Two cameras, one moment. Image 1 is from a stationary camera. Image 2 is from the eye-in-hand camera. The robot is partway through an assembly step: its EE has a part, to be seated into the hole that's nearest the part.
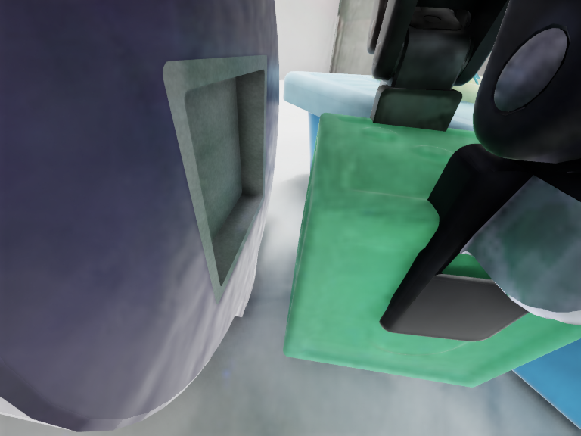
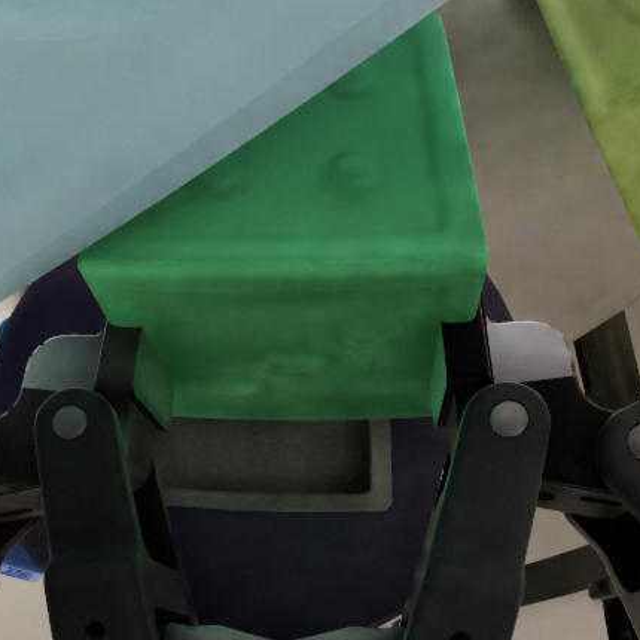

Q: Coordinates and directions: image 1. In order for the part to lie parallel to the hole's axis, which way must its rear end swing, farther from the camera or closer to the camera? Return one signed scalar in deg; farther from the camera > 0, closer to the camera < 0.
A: -1
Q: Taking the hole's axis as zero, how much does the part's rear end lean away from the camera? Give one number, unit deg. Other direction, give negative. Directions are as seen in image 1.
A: 1
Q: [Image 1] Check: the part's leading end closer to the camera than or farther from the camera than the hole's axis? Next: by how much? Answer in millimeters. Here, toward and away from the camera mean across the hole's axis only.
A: 8.6 mm closer
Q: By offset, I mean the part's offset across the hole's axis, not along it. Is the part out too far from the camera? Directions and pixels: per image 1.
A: No
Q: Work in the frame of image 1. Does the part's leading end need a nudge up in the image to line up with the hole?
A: Yes
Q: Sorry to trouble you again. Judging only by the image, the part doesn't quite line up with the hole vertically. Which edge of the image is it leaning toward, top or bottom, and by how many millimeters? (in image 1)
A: Bottom, 14.3 mm
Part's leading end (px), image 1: (302, 225)
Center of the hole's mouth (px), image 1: (244, 172)
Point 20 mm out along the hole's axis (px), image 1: (300, 180)
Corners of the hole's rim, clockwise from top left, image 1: (181, 91), (264, 68), (262, 196), (220, 288)
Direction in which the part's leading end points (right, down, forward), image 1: [-0.99, -0.16, 0.04]
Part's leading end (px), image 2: (309, 303)
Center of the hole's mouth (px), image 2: (246, 378)
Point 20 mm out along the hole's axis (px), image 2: (236, 339)
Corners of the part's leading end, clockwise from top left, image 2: (197, 205), (429, 199), (451, 418), (163, 418)
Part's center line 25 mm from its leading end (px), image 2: (302, 233)
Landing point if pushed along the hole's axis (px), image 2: (313, 351)
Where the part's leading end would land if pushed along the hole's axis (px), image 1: (229, 213)
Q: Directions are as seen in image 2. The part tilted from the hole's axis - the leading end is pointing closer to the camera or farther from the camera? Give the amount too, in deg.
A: 1° closer
